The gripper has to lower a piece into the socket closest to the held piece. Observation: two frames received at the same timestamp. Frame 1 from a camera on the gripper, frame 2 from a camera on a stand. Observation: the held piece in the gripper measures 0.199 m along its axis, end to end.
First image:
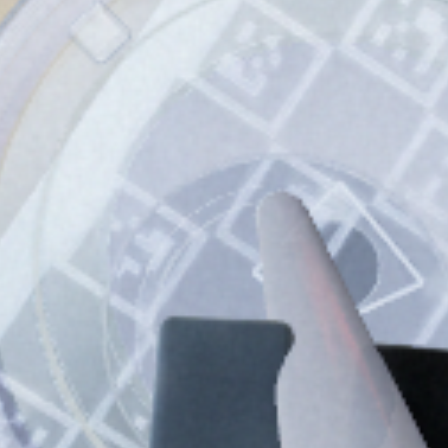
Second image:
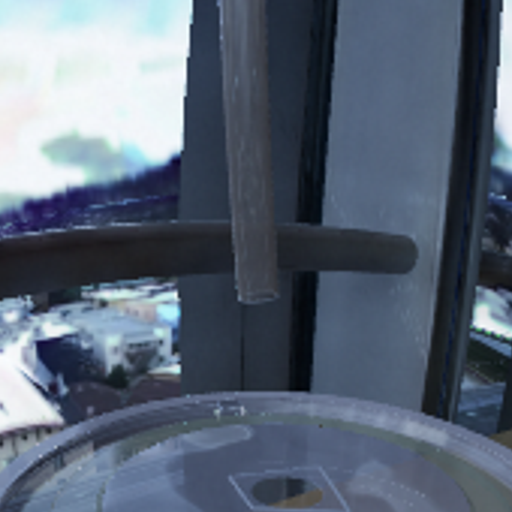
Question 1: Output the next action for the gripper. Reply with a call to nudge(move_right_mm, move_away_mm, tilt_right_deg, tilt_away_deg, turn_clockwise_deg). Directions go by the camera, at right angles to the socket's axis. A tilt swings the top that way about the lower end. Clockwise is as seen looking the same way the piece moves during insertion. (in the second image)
nudge(6.6, -5.6, 5, 8, 0)
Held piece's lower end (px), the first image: (282, 217)
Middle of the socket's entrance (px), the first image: (344, 258)
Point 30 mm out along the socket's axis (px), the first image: (358, 233)
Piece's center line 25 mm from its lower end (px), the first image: (286, 232)
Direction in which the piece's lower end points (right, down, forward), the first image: [-0.11, -0.16, 0.98]
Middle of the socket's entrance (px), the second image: (297, 487)
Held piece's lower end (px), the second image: (258, 297)
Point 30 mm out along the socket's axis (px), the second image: (306, 288)
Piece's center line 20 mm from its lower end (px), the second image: (250, 162)
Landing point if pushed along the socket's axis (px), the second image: (255, 471)
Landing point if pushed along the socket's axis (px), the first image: (276, 242)
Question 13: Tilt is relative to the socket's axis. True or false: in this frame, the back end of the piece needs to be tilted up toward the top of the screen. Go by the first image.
True
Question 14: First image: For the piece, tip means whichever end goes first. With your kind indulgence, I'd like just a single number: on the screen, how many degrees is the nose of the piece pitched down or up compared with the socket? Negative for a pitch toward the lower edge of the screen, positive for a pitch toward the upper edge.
+9.8°
